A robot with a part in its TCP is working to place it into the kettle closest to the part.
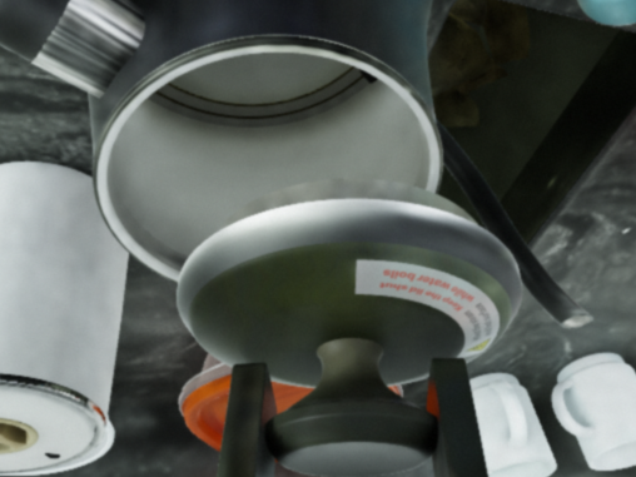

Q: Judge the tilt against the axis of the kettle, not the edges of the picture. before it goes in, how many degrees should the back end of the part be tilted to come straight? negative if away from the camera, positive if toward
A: +7°

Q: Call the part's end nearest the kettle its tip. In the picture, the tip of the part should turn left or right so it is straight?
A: left

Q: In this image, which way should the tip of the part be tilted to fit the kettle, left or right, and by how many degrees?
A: Left, 8 degrees

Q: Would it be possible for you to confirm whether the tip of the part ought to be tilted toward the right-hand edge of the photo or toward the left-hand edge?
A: It ought to be tilted toward the left-hand edge.

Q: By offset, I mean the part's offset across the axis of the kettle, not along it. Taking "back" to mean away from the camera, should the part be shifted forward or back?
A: forward

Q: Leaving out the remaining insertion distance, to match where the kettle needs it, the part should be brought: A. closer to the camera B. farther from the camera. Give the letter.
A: A

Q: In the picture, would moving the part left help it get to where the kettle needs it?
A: Yes
